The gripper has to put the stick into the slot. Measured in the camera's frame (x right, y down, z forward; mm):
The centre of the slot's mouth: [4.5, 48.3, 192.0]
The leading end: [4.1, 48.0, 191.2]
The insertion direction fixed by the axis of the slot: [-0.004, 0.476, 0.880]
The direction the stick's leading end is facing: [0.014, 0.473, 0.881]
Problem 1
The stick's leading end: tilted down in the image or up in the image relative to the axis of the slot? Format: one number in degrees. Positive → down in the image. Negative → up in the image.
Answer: 0
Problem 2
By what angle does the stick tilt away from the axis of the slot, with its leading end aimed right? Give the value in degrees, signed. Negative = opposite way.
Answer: 1
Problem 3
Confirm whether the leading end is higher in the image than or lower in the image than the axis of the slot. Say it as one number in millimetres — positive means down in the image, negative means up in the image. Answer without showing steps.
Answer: 0.1
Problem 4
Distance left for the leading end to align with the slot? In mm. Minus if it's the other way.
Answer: -0.4
